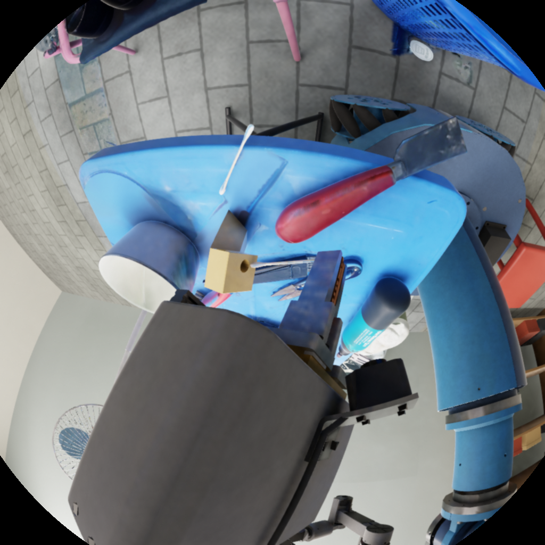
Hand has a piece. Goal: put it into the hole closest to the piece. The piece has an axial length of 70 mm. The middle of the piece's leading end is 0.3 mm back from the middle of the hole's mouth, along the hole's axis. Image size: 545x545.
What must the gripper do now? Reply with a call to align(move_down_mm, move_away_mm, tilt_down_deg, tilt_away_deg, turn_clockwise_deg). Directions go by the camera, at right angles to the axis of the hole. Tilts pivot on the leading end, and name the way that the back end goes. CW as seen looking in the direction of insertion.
align(1.8, -6.9, 15, 4, 0)
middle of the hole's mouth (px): [244, 266]
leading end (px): [250, 265]
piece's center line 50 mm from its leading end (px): [309, 260]
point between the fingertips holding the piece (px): [332, 260]
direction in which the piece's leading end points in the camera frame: [-0.84, 0.04, 0.55]
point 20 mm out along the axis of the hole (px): [266, 271]
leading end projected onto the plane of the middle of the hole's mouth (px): [250, 265]
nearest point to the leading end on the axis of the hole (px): [245, 266]
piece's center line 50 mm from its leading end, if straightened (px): [308, 279]
